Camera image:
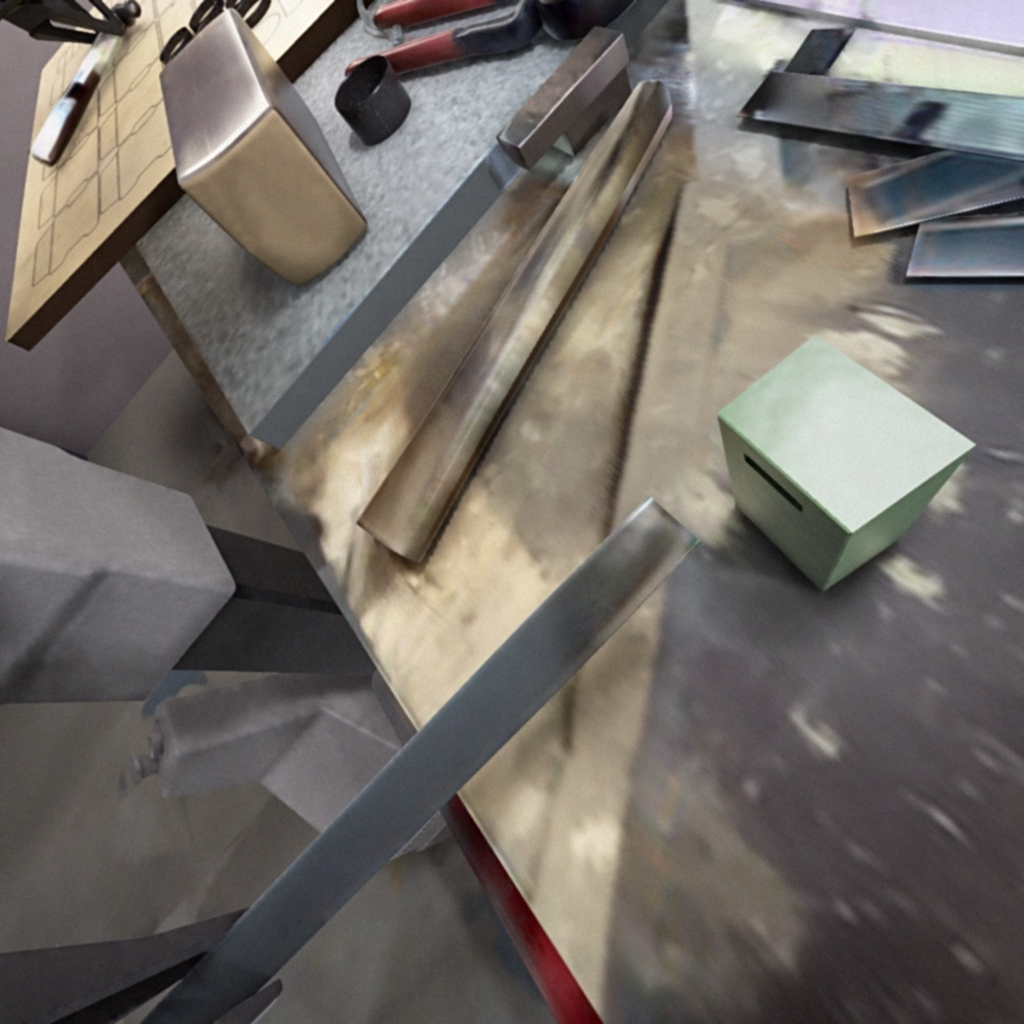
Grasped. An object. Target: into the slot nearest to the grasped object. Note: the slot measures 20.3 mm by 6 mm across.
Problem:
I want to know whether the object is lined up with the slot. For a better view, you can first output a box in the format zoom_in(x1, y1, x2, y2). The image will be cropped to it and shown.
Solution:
zoom_in(390, 230, 880, 720)
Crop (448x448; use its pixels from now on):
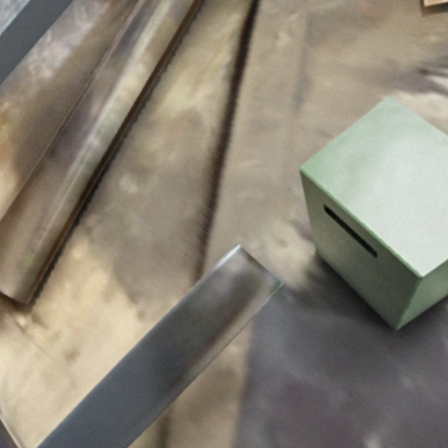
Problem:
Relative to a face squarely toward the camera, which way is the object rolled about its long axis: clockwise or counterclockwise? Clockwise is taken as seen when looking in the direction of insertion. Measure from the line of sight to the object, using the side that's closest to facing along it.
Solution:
Clockwise
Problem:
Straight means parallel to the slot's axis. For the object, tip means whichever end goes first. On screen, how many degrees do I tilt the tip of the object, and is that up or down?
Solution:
8.0°, down
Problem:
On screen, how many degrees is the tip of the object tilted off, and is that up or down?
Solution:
8.0°, up
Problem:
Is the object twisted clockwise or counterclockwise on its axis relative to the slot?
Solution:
Clockwise
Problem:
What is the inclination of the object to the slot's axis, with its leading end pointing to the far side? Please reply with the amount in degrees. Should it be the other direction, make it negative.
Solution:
-0.8
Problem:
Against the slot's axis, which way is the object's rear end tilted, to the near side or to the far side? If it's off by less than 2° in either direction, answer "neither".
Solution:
neither
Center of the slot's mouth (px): (349, 230)
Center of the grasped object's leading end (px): (260, 264)
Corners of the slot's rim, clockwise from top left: (322, 202), (377, 252), (376, 259), (323, 210)
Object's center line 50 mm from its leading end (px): (143, 383)
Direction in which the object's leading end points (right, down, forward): [0.67, -0.73, -0.15]
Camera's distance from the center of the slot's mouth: 14.5 cm
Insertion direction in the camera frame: [0.76, -0.63, -0.17]
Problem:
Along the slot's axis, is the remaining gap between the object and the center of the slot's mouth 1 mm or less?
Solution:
No
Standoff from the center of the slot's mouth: 24.5 mm
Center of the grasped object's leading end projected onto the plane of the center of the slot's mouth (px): (331, 209)
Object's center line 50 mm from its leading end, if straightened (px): (127, 366)
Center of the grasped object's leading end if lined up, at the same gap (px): (277, 284)
